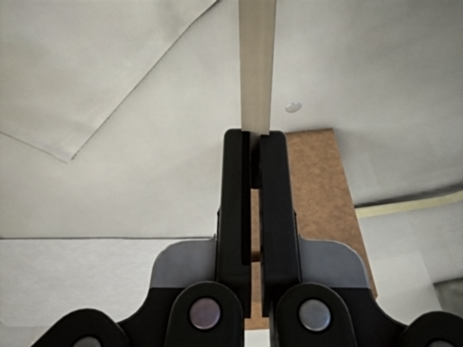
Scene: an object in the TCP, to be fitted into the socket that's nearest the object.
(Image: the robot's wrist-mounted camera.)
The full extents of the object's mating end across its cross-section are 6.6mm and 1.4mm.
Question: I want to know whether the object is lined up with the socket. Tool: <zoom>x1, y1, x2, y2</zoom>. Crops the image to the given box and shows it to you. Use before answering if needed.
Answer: <zoom>170, 110, 390, 330</zoom>
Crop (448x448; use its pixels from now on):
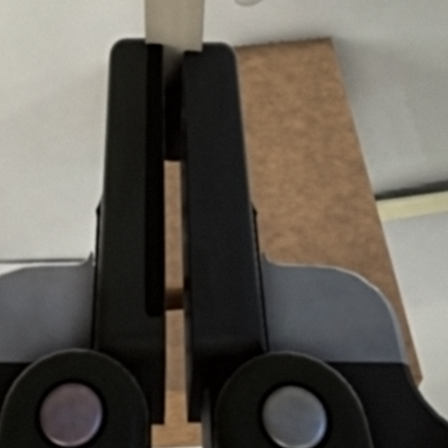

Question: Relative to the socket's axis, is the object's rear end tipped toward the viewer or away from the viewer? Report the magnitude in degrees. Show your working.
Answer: Leading end at (172, 158)
20 mm back along its center line: (174, 50)
If it were straight, that would be at (160, 58)
The difference has a component of 6.5 px away from the viewer
At about 6.17 px/mm, that's 6.5 / 6.17 = 1.1 mm
Its rear end leans asin(1.1 / 20) = 3° that way, so its leading end points toward the viewer
So: 3° away

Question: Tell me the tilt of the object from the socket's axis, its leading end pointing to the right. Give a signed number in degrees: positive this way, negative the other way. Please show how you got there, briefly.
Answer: Leading end at (172, 158)
20 mm back along its center line: (174, 50)
If it were straight, that would be at (160, 58)
The difference has a component of 14.6 px to the right
At about 8.56 px/mm, that's 14.6 / 8.56 = 1.7 mm
Its rear end leans asin(1.7 / 20) = 5° that way, so its leading end points to the left
So: -5

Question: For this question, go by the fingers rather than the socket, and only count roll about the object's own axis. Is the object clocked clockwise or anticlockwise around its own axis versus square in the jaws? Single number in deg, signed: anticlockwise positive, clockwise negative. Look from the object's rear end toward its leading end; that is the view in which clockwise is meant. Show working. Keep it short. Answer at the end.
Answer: Across its leading end, its midline runs from (151, 157) to (192, 160)
Square in the fingers, that would run from (151, 158) to (192, 158)
So it's rolled about 6° clockwise
So: -6

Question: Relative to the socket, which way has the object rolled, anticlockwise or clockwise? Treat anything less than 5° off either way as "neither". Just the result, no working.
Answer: clockwise

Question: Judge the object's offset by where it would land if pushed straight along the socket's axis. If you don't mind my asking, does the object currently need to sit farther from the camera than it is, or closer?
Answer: farther

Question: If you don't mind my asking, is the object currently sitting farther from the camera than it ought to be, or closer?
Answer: closer
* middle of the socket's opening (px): (182, 296)
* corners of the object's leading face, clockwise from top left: (152, 153), (192, 156), (192, 164), (151, 160)
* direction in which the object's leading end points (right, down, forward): [0.03, 0.66, 0.75]
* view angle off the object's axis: 39°

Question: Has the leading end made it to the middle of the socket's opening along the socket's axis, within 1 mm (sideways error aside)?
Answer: no
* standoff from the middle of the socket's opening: 50.5 mm
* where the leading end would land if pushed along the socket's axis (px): (190, 316)
